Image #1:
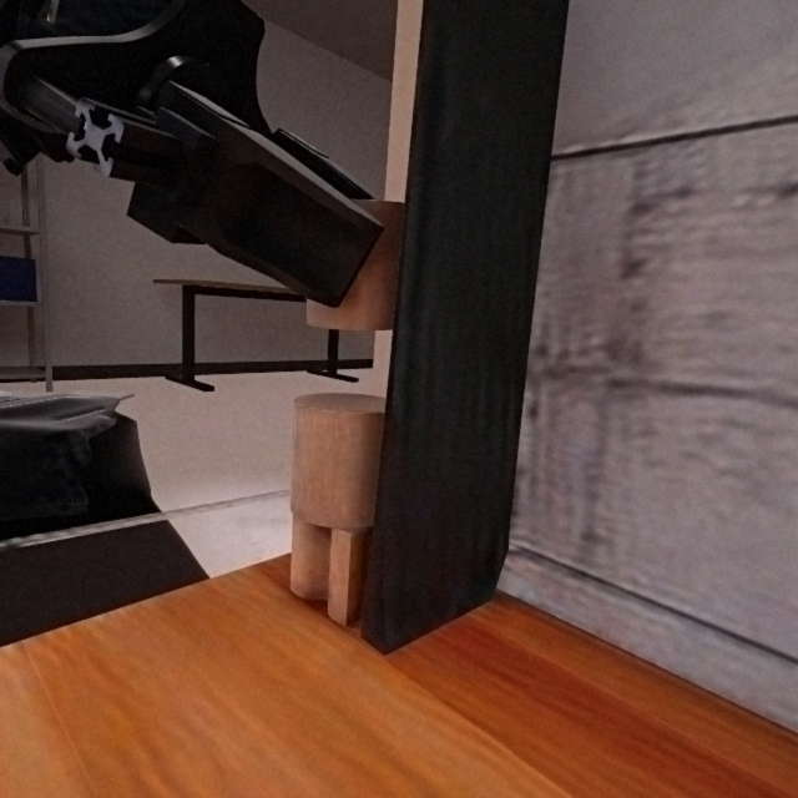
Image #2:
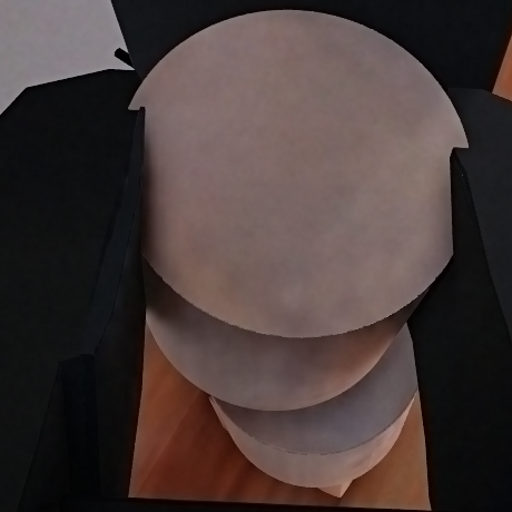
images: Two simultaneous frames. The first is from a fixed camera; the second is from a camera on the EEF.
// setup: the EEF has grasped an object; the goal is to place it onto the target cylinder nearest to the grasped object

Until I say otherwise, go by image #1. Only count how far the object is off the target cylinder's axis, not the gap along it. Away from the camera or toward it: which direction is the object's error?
Away from the camera.

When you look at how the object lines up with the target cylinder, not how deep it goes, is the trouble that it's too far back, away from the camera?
Yes

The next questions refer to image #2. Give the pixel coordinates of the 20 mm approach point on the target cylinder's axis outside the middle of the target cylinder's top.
[310, 282]

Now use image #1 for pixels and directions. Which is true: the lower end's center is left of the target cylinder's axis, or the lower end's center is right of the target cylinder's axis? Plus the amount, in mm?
Right, 2 mm

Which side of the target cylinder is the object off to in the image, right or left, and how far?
Right, 2 mm

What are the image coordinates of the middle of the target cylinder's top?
[349, 401]

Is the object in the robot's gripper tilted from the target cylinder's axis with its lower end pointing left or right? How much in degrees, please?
Right, 2.9 deg

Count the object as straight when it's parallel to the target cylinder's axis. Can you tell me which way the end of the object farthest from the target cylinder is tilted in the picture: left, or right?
Left

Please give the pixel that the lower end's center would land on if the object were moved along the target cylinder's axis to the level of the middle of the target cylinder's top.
[357, 399]

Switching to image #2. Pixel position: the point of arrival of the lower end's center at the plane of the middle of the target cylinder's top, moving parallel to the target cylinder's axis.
[279, 326]

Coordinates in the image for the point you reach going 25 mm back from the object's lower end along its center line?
[290, 182]

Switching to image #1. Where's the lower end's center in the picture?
[361, 323]

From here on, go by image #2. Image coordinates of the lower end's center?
[272, 273]

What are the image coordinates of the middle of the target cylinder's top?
[311, 333]

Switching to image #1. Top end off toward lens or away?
toward
